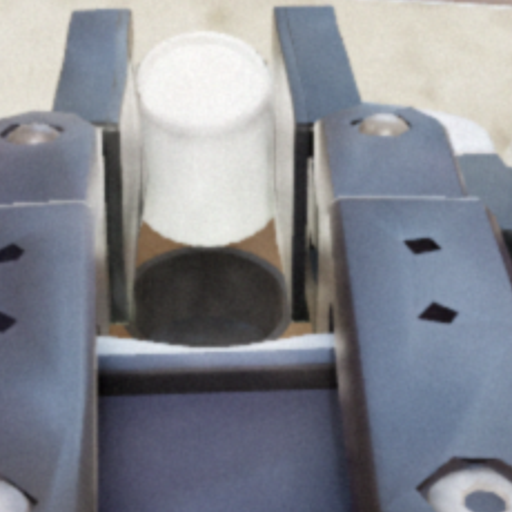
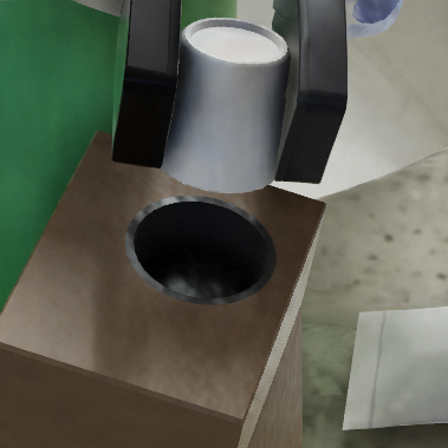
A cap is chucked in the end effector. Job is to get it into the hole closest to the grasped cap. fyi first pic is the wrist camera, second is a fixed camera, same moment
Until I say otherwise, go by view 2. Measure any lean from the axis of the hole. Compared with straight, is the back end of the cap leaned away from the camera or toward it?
Away from the camera

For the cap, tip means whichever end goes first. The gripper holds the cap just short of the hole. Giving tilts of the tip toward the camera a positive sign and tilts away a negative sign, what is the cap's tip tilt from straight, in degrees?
+15°
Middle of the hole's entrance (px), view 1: (206, 301)
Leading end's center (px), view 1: (206, 188)
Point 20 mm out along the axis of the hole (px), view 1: (203, 176)
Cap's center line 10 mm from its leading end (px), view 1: (205, 134)
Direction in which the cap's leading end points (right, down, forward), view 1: [0.01, 0.58, 0.81]
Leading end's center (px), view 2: (215, 163)
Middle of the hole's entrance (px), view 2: (201, 248)
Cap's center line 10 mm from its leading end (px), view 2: (225, 101)
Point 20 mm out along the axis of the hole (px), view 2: (220, 153)
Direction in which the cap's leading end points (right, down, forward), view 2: [-0.19, 0.82, 0.54]
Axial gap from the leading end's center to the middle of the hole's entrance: 18.1 mm
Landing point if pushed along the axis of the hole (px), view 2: (198, 249)
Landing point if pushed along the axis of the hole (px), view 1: (209, 300)
